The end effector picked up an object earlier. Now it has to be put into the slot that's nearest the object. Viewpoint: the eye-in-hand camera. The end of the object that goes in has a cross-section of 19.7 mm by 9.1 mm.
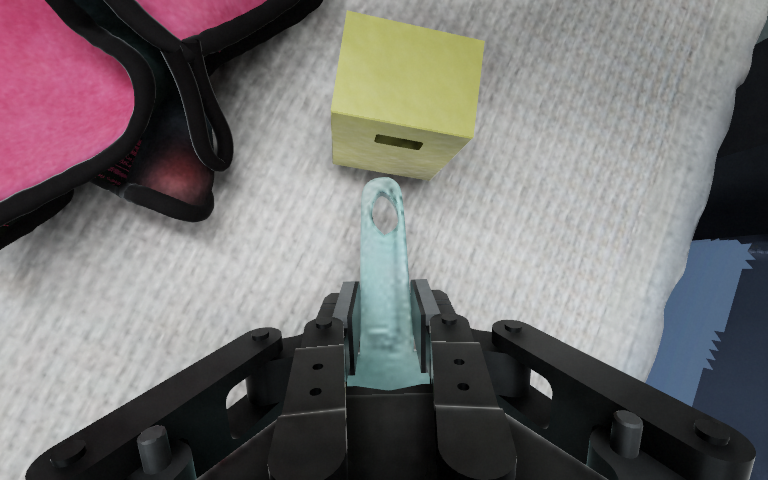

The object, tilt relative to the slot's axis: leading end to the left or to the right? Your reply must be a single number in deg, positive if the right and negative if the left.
-9.8
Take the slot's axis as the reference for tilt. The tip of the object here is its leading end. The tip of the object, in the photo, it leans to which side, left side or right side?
left
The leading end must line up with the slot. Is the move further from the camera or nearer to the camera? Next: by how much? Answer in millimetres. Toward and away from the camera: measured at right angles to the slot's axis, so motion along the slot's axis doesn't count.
13 mm nearer
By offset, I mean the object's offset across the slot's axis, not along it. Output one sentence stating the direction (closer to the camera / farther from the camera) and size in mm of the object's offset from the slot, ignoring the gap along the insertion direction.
The object is 13 mm farther from the camera.
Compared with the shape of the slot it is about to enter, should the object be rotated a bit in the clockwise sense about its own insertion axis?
Yes
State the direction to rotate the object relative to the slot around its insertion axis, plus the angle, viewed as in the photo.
clockwise, 7.7°
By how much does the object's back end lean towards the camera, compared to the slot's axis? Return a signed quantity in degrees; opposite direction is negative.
+4.2
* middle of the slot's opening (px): (398, 142)
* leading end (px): (381, 179)
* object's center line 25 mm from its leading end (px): (383, 232)
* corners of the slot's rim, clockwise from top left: (376, 133), (424, 142), (418, 150), (373, 142)
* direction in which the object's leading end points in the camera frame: [-0.04, -0.98, 0.18]
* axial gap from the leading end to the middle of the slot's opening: 14 mm
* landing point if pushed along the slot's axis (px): (385, 151)
